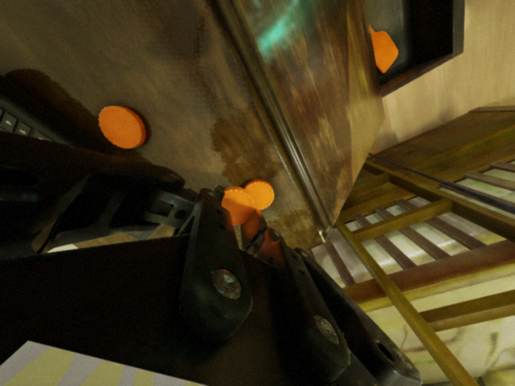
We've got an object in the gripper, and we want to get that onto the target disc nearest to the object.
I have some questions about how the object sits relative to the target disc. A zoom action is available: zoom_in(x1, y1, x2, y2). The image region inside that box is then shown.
zoom_in(160, 130, 300, 270)
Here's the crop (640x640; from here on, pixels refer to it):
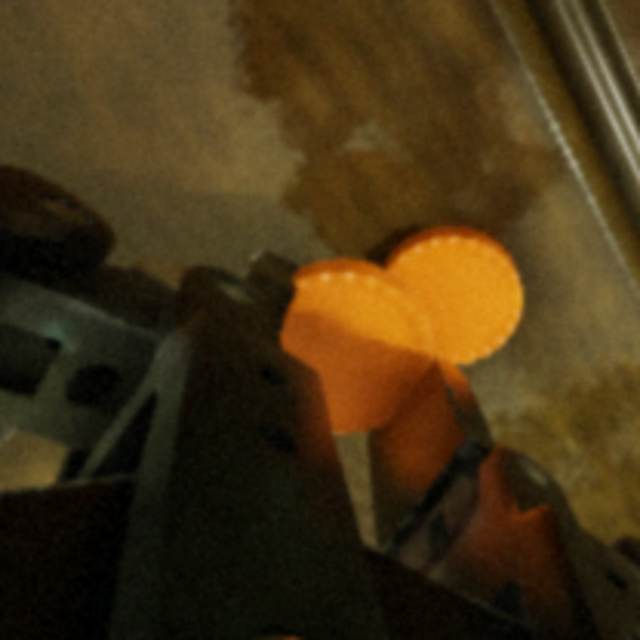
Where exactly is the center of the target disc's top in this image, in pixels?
[450, 304]
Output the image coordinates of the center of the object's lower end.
[343, 339]
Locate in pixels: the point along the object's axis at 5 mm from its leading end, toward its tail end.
[341, 352]
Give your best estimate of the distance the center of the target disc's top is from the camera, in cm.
15.5 cm
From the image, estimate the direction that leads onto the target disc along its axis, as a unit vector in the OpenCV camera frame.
[-0.03, -0.44, 0.90]
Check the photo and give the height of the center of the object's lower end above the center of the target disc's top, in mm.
25.0 mm
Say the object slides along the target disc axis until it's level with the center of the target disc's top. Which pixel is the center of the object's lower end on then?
[355, 281]
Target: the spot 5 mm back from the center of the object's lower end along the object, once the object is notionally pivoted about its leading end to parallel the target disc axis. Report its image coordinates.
[340, 354]
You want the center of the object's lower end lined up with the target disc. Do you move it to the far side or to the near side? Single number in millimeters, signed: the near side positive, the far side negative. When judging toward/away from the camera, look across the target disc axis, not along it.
-4.1
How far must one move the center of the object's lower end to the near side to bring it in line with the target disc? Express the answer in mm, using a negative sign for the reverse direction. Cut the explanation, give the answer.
-4.1
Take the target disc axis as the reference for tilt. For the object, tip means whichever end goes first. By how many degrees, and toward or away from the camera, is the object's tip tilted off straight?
4 degrees, away from the camera.
